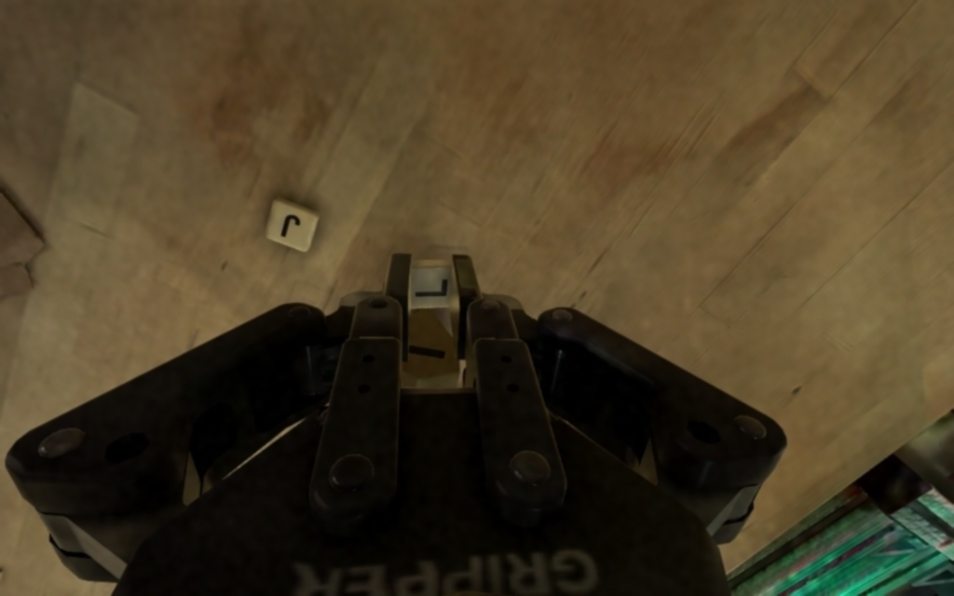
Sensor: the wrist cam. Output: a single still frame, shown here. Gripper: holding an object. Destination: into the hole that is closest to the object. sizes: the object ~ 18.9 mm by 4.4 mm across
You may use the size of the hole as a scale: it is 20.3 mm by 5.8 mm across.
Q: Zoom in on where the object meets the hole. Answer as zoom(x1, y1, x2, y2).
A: zoom(320, 190, 510, 380)
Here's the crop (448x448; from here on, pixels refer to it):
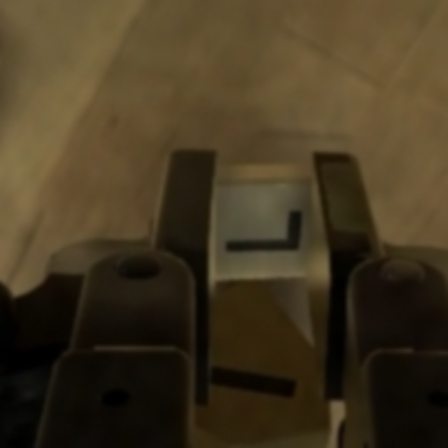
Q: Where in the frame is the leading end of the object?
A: [262, 272]
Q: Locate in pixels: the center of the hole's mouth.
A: [239, 379]
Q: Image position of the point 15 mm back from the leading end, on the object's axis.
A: [264, 193]
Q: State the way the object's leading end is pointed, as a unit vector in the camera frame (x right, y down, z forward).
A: [-0.09, 0.80, 0.59]
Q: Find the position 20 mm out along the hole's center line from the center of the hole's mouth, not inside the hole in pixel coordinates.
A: [260, 280]
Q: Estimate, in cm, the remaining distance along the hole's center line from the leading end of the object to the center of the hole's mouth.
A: 2.40 cm
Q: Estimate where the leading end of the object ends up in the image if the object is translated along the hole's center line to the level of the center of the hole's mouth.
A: [236, 395]
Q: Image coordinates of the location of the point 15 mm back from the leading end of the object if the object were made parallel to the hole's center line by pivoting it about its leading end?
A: [279, 187]
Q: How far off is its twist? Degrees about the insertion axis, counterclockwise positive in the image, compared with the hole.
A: +10
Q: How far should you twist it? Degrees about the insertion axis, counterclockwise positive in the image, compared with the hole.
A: -10
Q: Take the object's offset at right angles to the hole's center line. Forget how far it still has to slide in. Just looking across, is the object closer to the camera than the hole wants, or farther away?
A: closer
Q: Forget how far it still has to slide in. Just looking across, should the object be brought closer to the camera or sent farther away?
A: farther away
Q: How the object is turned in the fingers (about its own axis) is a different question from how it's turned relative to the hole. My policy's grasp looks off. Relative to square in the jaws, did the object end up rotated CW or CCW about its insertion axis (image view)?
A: CCW
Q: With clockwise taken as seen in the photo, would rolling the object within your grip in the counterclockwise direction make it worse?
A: Yes
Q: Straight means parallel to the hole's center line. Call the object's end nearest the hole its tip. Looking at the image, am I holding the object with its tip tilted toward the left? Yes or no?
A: No
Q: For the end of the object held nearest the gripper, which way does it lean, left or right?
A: left
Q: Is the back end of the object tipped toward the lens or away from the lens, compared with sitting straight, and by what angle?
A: Toward the lens, 11°
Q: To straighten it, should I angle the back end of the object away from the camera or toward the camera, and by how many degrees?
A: Away from the camera, 11 degrees
